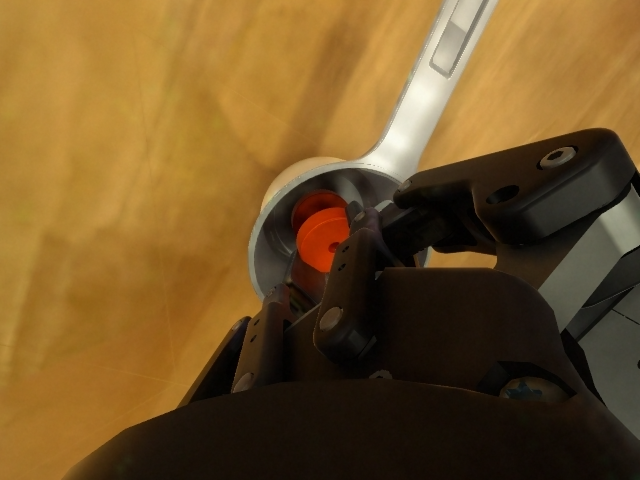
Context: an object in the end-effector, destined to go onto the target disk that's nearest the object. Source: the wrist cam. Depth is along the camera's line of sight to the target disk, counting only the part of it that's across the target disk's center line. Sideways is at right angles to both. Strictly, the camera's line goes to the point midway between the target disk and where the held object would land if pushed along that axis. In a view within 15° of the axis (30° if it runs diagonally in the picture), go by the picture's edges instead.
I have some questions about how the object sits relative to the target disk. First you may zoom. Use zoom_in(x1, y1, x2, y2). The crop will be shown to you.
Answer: zoom_in(260, 150, 410, 300)
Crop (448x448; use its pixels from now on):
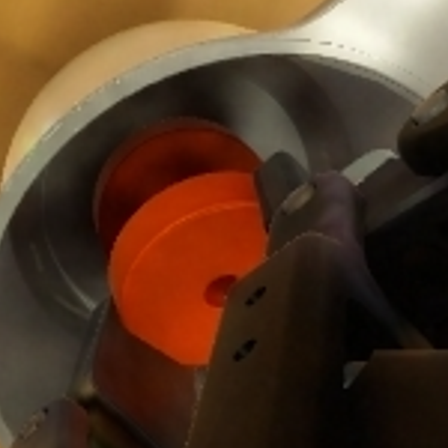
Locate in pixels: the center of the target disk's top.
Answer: (190, 219)
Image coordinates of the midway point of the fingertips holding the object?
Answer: (223, 271)
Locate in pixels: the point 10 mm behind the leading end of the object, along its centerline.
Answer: (224, 291)
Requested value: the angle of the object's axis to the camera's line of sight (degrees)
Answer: 43°
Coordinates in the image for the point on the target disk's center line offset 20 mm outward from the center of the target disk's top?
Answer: (213, 258)
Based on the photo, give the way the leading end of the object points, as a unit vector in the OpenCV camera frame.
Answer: [-0.28, -0.62, 0.73]
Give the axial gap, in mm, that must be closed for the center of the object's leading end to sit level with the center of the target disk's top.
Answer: 18 mm
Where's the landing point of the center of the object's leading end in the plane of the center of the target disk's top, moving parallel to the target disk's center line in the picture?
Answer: (186, 220)
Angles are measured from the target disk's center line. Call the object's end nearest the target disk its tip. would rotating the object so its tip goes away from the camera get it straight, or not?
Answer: yes
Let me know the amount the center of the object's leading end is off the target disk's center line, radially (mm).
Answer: 1 mm
